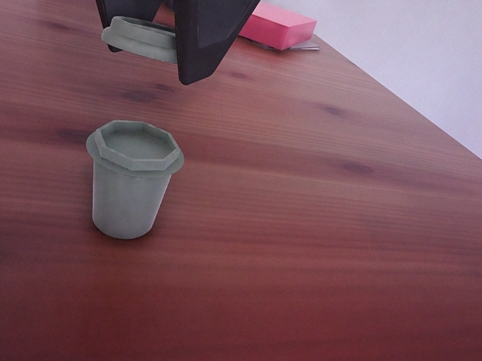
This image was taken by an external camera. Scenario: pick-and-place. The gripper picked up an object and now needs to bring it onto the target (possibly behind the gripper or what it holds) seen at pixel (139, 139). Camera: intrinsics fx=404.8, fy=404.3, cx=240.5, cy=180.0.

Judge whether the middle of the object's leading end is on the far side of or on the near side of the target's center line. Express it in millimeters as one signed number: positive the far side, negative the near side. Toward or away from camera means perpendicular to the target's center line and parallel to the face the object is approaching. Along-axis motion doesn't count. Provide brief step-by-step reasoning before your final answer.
Leading end at [158, 51], target at [139, 139]
Gap along the axis ≈ 32.8 mm
Pushed straight on, it lands at [141, 137]
Its miss has a component of 2.9 px to the far side
Scale that way ≈ 1.31 px/mm
Offset = 2.9 / 1.31 = 2.2 mm
Final answer: 2.2

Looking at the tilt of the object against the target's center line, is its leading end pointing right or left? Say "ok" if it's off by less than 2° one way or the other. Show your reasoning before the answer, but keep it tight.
Leading end at [158, 51]
10 mm back along its center line: [164, 20]
If it were straight, that would be at [164, 21]
The difference has a component of 0.8 px left
At about 3.26 px/mm, that's 0.8 / 3.26 = 0.2 mm
Its tail end leans asin(0.2 / 10) = 1° that way, so its leading end points right
Final answer: ok

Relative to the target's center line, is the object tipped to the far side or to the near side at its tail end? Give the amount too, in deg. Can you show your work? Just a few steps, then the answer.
If it were straight, the object would be seen about 73° from end-on
It's seen about 82° from end-on
Its tail end leans 82 - 73 = 9° to the far side, so its leading end points to the near side
Final answer: Far side, 9°

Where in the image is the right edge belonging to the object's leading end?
[211, 64]

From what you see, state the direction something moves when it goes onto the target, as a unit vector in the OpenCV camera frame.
[-0.30, 0.81, 0.51]

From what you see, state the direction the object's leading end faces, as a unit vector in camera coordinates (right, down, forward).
[-0.25, 0.89, 0.38]
